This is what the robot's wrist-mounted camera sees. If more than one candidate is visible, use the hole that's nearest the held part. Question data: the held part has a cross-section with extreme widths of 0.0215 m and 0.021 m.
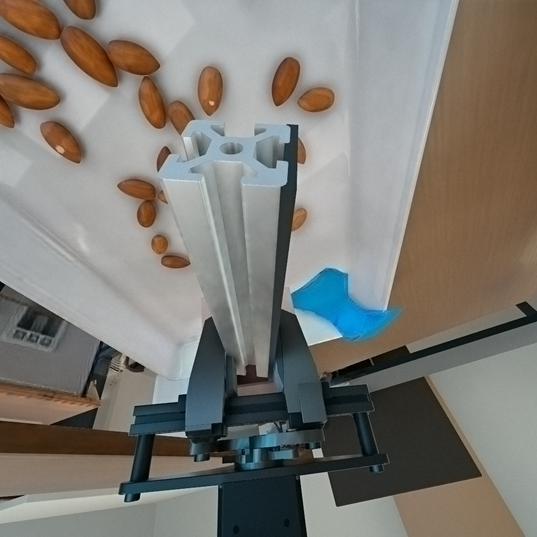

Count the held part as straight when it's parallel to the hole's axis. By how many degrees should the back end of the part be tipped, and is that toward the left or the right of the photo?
2°, toward the right.
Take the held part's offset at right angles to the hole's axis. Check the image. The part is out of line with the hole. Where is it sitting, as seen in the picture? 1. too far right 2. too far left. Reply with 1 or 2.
1
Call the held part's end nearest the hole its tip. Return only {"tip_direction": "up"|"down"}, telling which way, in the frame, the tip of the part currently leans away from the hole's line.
{"tip_direction": "down"}
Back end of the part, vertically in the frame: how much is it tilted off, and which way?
6°, up
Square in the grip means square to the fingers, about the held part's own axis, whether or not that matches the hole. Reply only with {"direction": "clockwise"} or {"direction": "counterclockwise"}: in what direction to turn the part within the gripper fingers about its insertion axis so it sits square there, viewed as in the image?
{"direction": "counterclockwise"}
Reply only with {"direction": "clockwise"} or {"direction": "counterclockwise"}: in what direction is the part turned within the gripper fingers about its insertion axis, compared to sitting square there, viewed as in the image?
{"direction": "clockwise"}
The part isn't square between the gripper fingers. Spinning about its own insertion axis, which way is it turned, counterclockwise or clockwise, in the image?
clockwise
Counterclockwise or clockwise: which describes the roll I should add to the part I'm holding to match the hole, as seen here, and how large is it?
Counterclockwise, 14°.
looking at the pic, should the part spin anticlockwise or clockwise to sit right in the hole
anticlockwise
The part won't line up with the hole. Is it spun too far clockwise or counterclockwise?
It's spun 14° too far clockwise.
